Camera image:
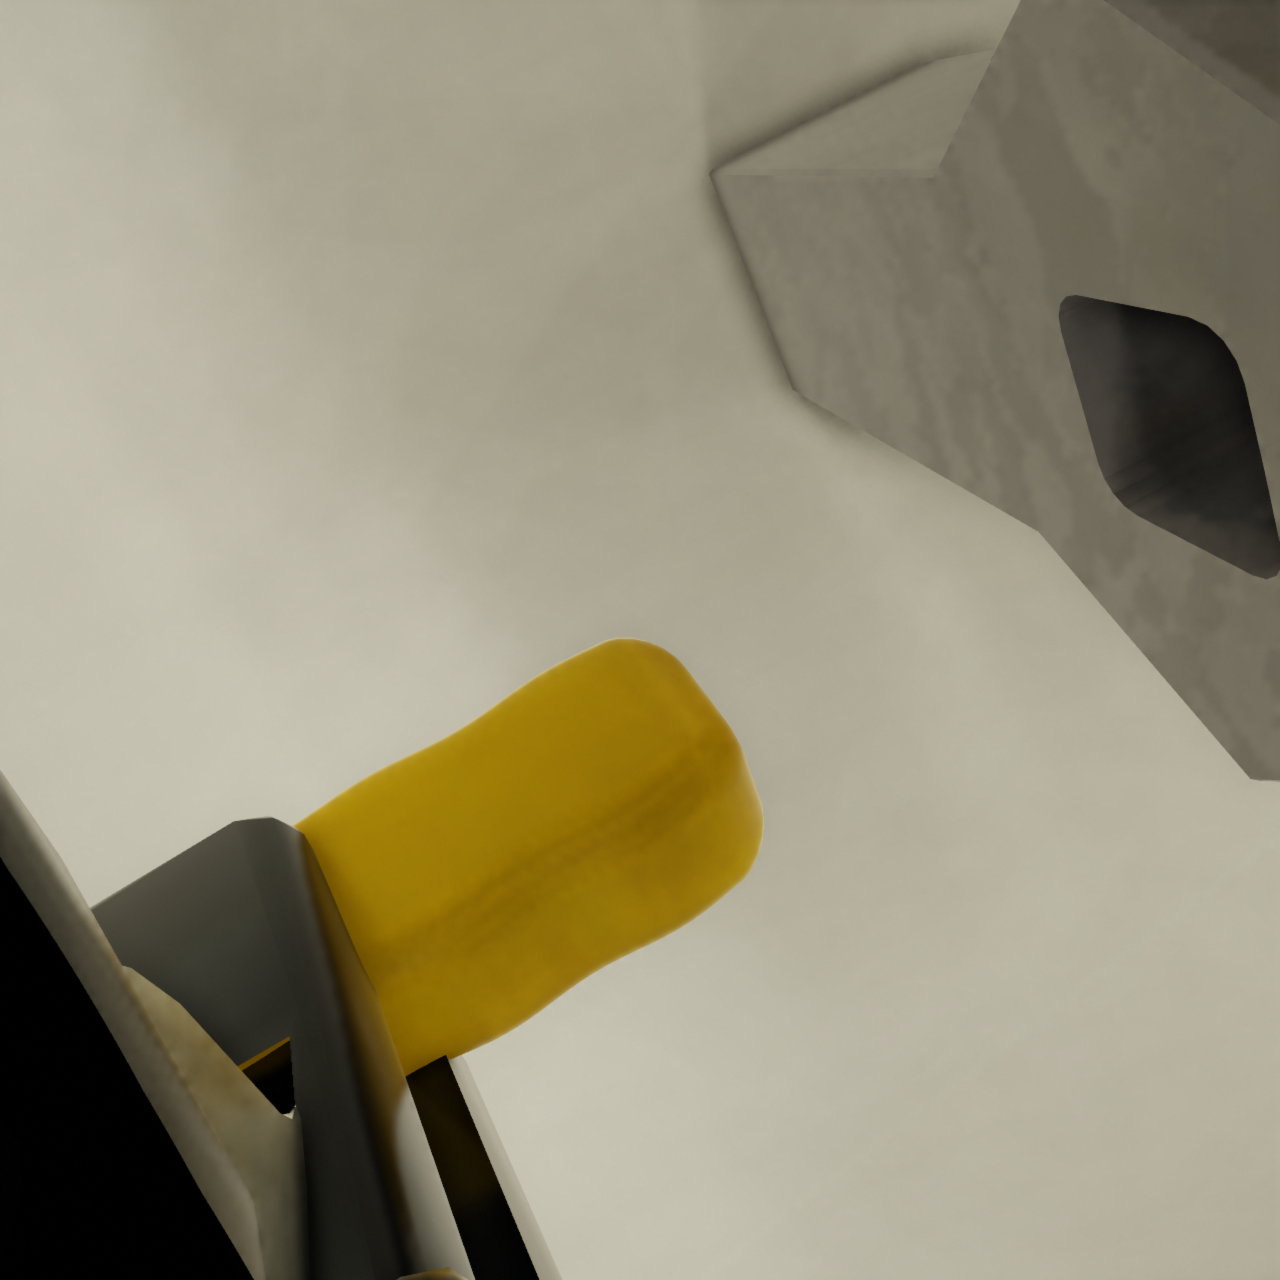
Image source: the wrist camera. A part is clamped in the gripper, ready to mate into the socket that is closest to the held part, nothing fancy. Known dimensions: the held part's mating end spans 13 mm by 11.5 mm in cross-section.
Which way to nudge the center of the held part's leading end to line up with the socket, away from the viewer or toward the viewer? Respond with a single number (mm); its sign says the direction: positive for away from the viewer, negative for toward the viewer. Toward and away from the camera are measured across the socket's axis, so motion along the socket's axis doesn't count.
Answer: +0.4

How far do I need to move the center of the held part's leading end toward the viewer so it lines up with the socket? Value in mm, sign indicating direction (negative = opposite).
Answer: -0.4

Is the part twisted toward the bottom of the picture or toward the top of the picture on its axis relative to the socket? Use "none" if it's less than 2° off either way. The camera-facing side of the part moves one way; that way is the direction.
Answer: Down

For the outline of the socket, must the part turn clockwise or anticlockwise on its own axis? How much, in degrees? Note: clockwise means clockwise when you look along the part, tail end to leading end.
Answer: 21° anticlockwise

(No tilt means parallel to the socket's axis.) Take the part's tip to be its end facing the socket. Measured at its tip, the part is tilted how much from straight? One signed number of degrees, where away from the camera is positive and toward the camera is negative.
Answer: +4°

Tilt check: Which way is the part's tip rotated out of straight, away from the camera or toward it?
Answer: The tip is rotated 4° away from the camera.

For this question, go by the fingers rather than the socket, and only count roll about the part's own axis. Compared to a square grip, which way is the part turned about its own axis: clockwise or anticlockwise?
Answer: Clockwise

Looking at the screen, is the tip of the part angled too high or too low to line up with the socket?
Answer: Too high

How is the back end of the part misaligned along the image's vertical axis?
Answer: Tilted down

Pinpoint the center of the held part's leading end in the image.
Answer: (722, 728)

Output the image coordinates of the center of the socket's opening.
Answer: (1162, 431)

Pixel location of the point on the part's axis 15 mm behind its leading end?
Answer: (480, 871)

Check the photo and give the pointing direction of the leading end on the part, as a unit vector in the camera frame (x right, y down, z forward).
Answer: [0.86, -0.50, 0.11]

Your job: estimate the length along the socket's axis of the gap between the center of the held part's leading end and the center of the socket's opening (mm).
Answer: 29.4

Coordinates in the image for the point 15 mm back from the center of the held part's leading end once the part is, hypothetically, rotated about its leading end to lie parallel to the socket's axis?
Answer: (475, 856)

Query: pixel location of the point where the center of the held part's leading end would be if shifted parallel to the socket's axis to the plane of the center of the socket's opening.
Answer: (1194, 482)
